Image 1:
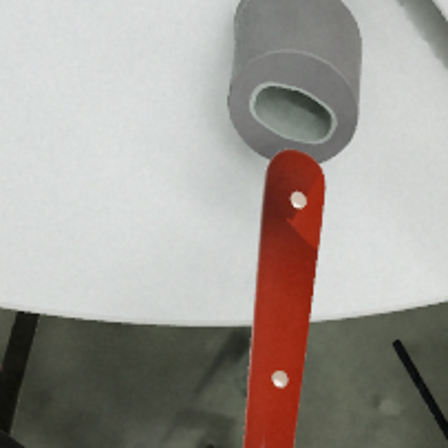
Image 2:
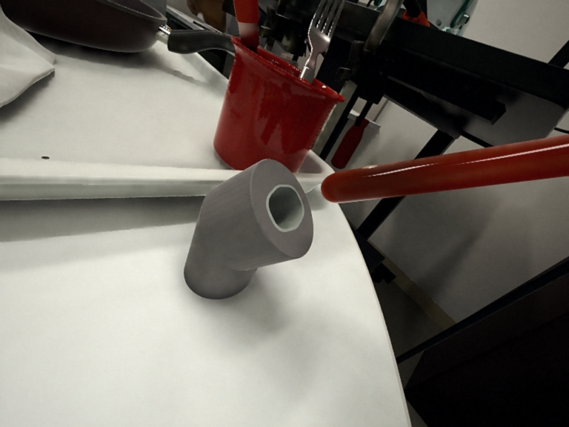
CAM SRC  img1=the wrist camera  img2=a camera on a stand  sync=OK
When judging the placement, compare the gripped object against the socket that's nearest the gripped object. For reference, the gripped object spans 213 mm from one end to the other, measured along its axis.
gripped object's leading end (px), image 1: [298, 153]
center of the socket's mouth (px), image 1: [293, 114]
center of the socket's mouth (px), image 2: [287, 206]
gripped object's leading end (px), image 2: [321, 189]
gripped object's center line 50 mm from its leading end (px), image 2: [517, 161]
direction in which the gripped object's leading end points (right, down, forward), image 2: [-0.90, 0.09, 0.42]
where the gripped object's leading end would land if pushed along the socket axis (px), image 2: [288, 202]
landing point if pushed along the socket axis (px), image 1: [301, 114]

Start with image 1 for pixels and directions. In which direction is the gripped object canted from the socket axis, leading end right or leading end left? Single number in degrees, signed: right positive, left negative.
0.6

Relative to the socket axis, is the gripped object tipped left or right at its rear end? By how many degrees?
left, 0.6°

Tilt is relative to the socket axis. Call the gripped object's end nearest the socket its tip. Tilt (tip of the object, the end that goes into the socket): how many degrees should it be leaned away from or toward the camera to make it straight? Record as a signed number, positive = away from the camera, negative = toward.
14.3°

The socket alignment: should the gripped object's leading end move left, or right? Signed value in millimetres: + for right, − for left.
-2.4
